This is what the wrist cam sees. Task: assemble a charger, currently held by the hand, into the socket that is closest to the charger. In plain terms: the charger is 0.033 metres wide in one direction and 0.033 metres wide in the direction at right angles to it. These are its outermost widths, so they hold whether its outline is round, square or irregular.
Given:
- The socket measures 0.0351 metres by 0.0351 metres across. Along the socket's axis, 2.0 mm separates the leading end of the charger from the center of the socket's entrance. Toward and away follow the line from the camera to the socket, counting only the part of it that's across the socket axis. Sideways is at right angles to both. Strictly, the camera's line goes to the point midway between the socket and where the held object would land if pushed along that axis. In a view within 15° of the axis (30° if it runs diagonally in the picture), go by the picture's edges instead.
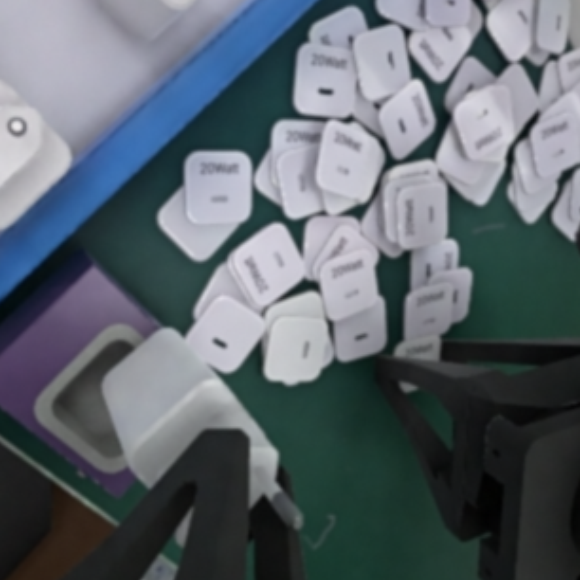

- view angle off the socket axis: 29°
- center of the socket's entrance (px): (116, 399)
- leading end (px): (159, 383)
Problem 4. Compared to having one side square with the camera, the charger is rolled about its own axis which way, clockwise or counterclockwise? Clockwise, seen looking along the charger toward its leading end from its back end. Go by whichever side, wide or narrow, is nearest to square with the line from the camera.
counterclockwise
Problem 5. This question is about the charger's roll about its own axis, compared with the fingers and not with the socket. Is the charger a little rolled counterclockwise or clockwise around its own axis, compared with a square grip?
clockwise
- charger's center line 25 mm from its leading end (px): (180, 418)
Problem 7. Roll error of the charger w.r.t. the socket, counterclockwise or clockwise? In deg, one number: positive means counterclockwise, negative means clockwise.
-6
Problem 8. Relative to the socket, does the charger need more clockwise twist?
No.
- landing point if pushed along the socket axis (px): (157, 380)
